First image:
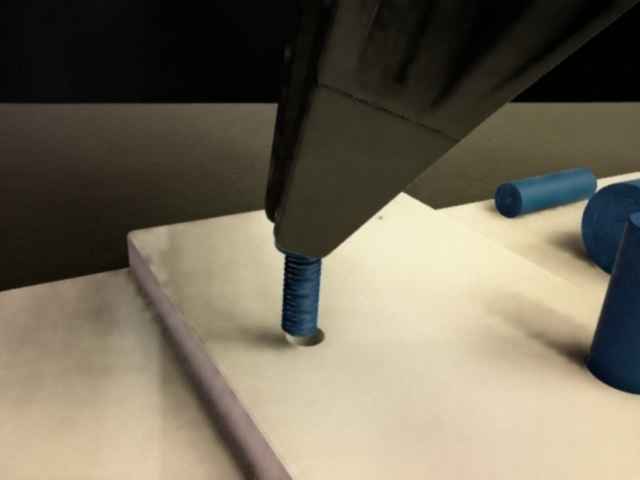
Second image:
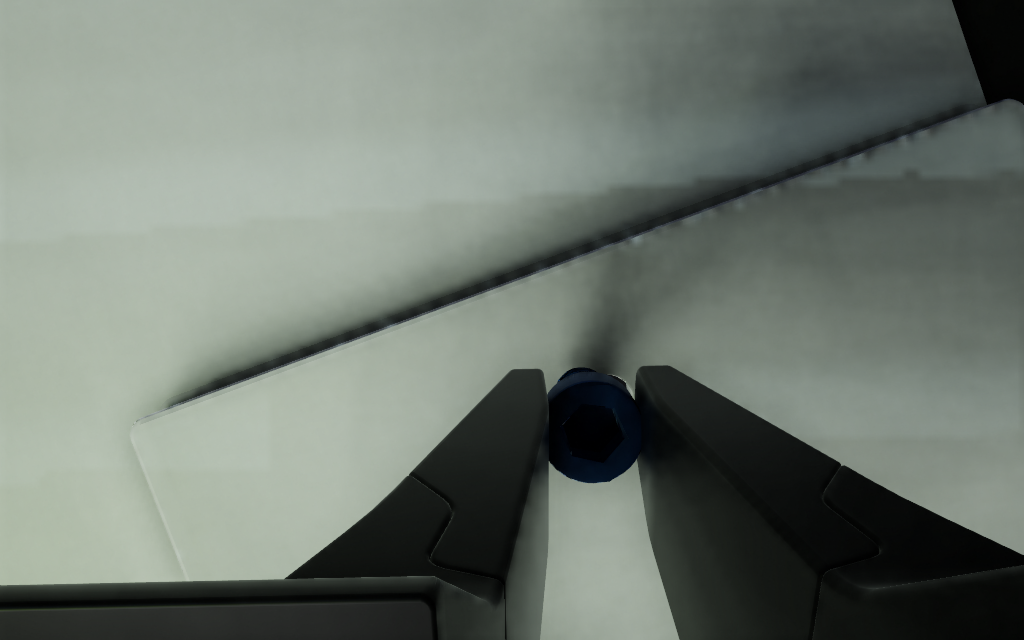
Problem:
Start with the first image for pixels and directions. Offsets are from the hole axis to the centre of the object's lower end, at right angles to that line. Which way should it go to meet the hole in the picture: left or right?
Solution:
Right

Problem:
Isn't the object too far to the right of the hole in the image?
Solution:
No

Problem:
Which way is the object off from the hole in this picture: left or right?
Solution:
left

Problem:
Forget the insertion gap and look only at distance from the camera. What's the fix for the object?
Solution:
Move it away from the camera.

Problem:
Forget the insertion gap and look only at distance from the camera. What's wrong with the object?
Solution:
Too close to the camera.
